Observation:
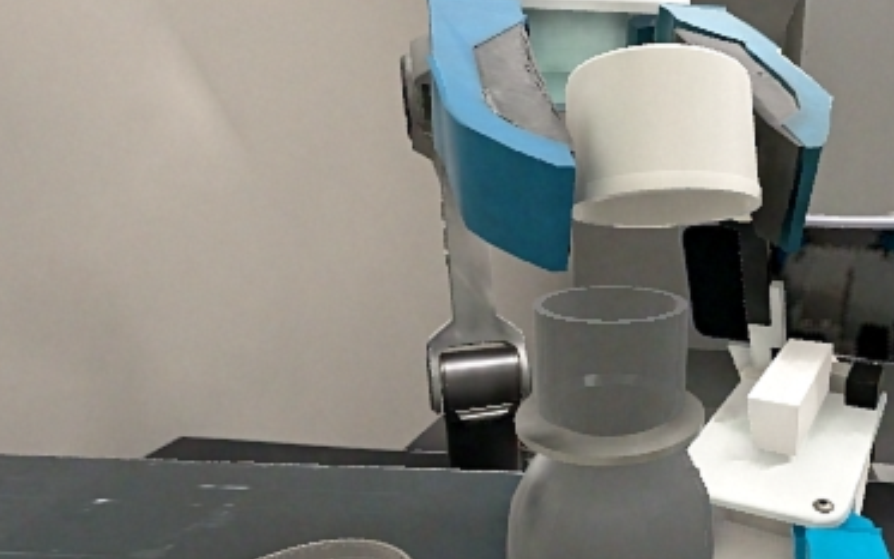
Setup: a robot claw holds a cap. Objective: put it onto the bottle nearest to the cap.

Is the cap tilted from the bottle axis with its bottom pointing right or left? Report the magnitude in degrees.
right, 4 degrees
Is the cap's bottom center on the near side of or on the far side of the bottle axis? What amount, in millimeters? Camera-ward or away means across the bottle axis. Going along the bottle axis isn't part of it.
Hard to tell from this view: somewhere between 5 mm to the near side and 5 mm to the far side. A closer look or another angle would help.
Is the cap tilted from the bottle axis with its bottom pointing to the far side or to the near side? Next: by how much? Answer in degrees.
near side, 16 degrees
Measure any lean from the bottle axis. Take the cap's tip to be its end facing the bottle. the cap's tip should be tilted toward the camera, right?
no
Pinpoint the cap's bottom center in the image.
[664, 211]
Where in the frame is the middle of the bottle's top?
[611, 302]
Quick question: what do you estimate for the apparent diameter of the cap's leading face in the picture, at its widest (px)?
194 px
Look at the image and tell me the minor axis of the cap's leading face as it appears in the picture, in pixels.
38 px
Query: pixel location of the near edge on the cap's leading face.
[668, 188]
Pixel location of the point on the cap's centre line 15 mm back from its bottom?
[661, 141]
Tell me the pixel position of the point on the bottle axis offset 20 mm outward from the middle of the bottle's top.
[611, 213]
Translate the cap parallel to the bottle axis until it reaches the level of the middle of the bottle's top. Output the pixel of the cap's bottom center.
[662, 305]
